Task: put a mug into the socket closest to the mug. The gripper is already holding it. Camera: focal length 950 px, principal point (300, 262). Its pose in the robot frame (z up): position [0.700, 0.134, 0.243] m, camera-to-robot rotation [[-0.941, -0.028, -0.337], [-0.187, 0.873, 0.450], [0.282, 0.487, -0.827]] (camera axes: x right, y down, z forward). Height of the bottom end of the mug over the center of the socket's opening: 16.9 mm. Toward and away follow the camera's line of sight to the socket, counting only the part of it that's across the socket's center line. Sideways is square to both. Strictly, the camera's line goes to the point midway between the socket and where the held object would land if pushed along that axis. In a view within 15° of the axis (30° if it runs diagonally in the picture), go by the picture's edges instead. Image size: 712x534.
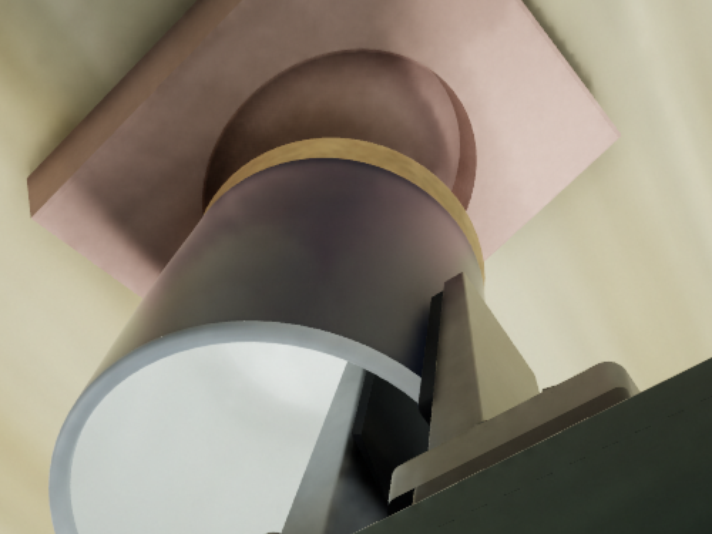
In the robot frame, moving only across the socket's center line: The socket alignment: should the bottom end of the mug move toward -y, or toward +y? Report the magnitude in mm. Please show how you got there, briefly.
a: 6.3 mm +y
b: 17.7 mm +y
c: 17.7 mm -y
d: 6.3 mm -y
Move to the right ≈ 15.0 mm, along [-0.74, -0.67, 0.00]
Move further from the camera ≈ -10.4 mm, along [-0.67, 0.74, 0.00]
y: 15.0 × -0.67 + -10.4 × 0.74 = -17.7 mm
Answer: c
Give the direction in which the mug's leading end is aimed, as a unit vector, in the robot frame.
[-0.43, 0.03, -0.90]
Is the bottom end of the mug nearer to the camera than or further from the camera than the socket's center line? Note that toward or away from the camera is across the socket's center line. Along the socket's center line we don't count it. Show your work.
Leading end at (336, 277), socket at (344, 190)
Gap along the axis ≈ 16.9 mm
Pushed straight in, it lands at (317, 247)
Its miss has a component of 31.9 px further from the camera
Scale that way ≈ 3.06 px/mm
Offset = 31.9 / 3.06 = 10.4 mm
Answer: Further
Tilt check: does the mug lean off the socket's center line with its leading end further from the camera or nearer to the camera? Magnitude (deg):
19 degrees further
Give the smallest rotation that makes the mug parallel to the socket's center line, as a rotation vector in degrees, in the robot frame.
[-2, -25, 0]
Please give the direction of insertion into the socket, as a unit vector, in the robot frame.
[0.00, 0.00, -1.00]
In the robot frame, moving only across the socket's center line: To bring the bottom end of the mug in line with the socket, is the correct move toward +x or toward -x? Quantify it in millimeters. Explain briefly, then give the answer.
Move to the right ≈ 15.0 mm, along [-0.74, -0.67, 0.00]
Move further from the camera ≈ -10.4 mm, along [-0.67, 0.74, 0.00]
x: 15.0 × -0.74 + -10.4 × -0.67 = -4.1 mm
Answer: 4.1 mm -x
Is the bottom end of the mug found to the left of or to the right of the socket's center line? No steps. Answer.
Left
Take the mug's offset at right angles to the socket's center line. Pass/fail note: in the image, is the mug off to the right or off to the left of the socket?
Off to the left
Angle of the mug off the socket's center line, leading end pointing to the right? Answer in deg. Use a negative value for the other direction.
17
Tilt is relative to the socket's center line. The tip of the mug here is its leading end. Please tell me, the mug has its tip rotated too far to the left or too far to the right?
Too far to the right.
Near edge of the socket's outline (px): (270, 78)
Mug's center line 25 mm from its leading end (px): (324, 321)
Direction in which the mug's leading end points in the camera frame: [0.14, -0.40, 0.90]
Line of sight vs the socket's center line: 32 degrees
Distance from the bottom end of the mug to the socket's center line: 18.3 mm
